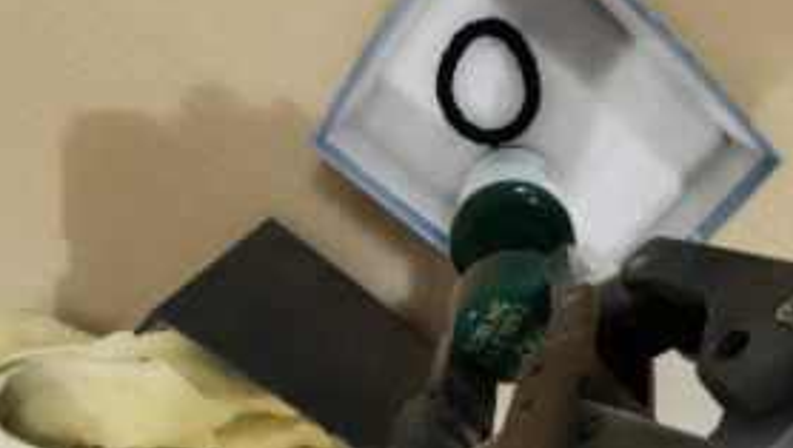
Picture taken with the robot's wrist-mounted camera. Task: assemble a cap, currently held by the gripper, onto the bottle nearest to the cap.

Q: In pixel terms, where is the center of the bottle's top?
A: [512, 270]

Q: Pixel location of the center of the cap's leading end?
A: [512, 302]

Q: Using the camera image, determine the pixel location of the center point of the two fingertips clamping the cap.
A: [523, 311]

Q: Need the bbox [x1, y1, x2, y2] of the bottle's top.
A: [468, 228, 556, 309]

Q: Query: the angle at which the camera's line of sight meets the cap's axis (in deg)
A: 38°

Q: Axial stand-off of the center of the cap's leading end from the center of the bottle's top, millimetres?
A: Hard to tell from this far: about 8 to 29 mm. A closer look would settle it.

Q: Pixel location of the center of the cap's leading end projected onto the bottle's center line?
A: [512, 297]

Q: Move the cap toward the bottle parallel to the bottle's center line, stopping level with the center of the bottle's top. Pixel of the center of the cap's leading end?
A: [512, 275]

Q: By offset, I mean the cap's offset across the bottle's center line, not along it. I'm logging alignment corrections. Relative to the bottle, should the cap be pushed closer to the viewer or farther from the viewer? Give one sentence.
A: It should be pushed closer to the viewer.

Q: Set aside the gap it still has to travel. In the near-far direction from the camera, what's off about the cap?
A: It's too far from the camera.
